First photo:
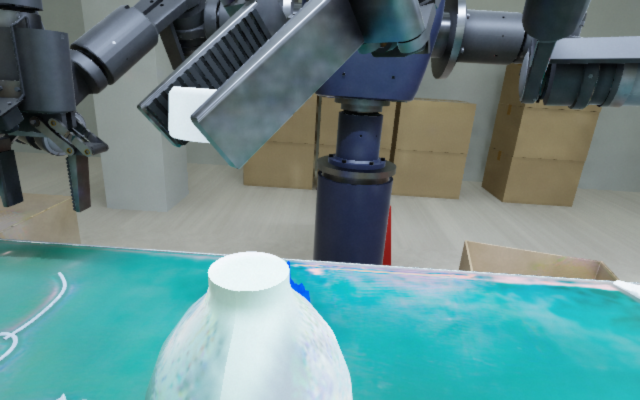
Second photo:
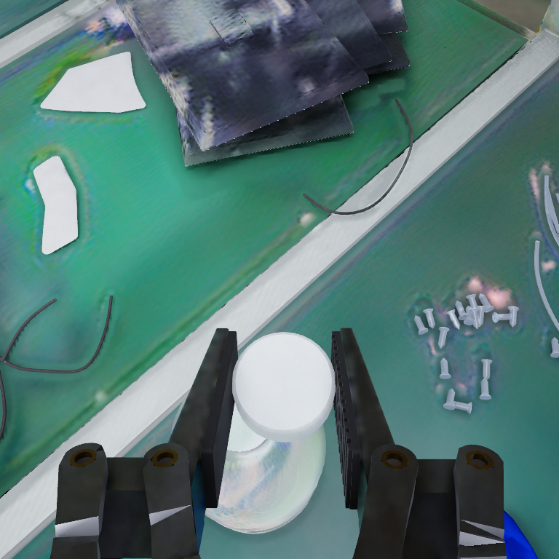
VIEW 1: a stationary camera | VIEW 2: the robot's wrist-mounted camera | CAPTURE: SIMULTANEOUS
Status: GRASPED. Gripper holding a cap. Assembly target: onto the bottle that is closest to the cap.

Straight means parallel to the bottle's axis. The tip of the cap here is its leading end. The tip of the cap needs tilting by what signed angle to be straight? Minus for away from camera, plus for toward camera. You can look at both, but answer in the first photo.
-2°
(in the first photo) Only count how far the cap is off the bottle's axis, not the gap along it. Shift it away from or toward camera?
Toward
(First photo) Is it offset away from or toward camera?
Away
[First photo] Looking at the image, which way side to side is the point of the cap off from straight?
Left
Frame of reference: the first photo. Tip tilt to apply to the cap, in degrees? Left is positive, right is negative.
-2°
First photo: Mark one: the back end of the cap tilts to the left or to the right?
right
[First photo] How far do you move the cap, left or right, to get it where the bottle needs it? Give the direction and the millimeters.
10 mm right
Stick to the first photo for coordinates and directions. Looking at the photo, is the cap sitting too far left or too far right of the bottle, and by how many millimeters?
Too far left, 10 mm
